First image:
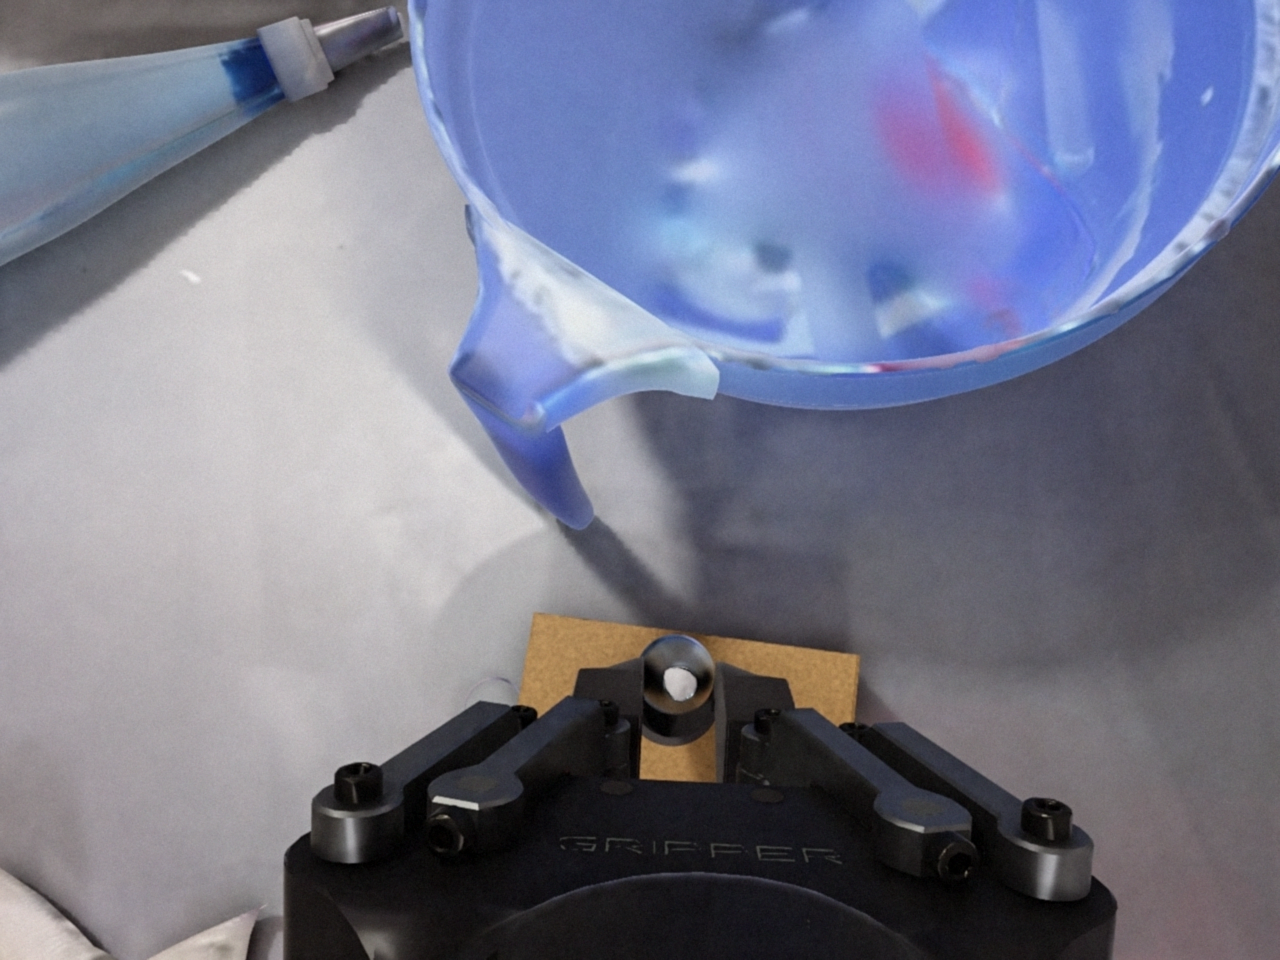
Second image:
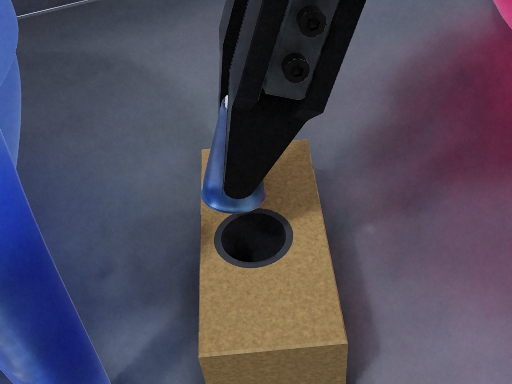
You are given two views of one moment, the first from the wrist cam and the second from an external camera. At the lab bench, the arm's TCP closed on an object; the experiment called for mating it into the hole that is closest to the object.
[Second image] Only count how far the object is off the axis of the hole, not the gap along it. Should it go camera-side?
Yes.

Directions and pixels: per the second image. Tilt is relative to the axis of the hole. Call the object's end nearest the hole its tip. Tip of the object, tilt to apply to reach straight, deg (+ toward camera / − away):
-7.5°

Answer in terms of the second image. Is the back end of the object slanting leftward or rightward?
It slants rightward.

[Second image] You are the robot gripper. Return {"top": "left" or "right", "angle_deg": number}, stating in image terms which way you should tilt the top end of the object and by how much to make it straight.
{"top": "left", "angle_deg": 8.1}

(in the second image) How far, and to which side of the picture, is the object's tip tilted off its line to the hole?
8.1° to the left

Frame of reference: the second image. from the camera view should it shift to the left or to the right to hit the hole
to the right
